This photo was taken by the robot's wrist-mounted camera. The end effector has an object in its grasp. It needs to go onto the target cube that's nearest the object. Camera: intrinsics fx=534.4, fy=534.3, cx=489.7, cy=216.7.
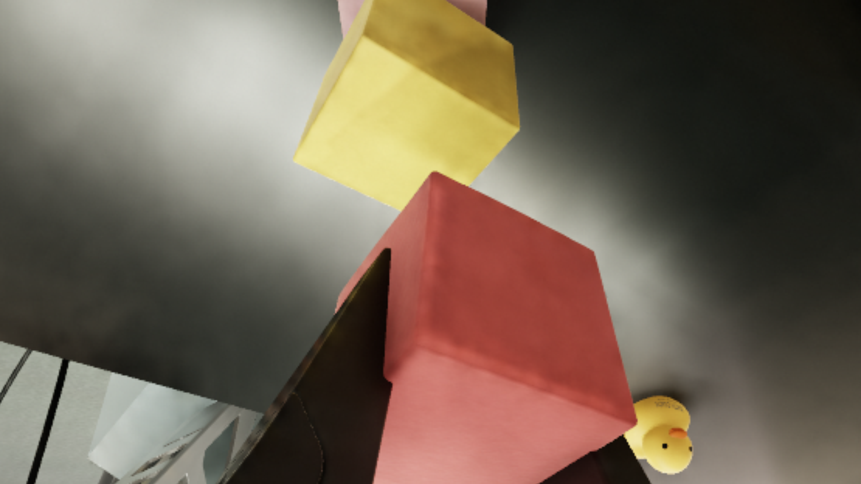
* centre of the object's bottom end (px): (464, 271)
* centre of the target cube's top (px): (403, 146)
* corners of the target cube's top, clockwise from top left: (362, 33), (523, 128), (433, 228), (289, 163)
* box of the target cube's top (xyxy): [289, 33, 523, 228]
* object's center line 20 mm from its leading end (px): (463, 360)
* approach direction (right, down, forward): [-0.02, -0.71, 0.71]
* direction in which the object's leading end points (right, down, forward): [-0.03, -0.65, 0.76]
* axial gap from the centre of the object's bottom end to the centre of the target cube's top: 22.9 mm

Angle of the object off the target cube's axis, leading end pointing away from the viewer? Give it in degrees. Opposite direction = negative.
5

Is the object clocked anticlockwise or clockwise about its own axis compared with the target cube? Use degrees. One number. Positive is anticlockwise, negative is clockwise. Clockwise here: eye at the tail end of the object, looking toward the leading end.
1

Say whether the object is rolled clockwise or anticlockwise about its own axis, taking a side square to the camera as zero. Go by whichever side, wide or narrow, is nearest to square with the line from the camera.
clockwise

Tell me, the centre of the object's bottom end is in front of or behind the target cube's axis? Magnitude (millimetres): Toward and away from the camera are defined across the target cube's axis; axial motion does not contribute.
10.7 mm behind

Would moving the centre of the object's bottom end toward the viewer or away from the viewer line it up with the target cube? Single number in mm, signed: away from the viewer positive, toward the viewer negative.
-10.7
